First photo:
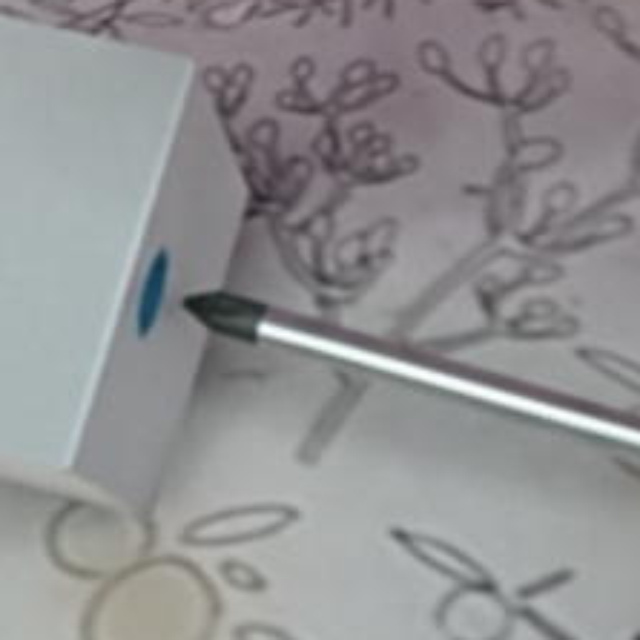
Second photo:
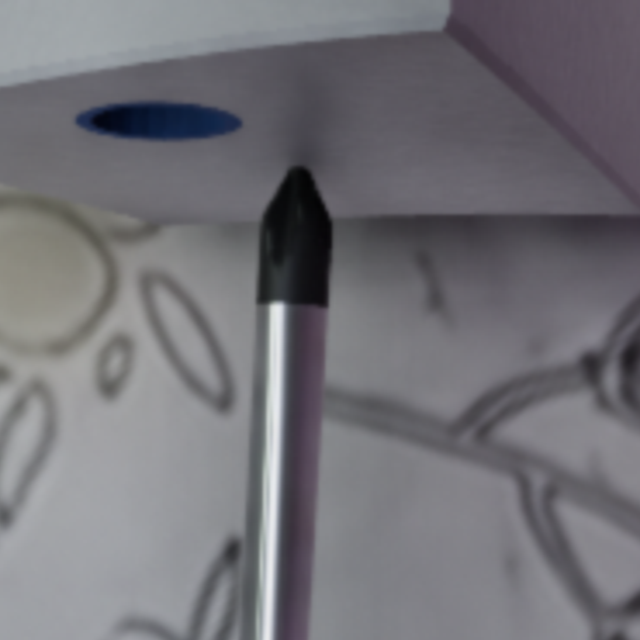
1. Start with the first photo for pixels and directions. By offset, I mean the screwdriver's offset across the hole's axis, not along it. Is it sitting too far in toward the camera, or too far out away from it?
Too far out away from it

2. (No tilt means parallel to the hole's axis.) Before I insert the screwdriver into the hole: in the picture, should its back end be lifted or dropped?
Lifted

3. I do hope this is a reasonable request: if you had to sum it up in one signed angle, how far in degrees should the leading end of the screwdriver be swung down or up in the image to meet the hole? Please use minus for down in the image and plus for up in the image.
-2°
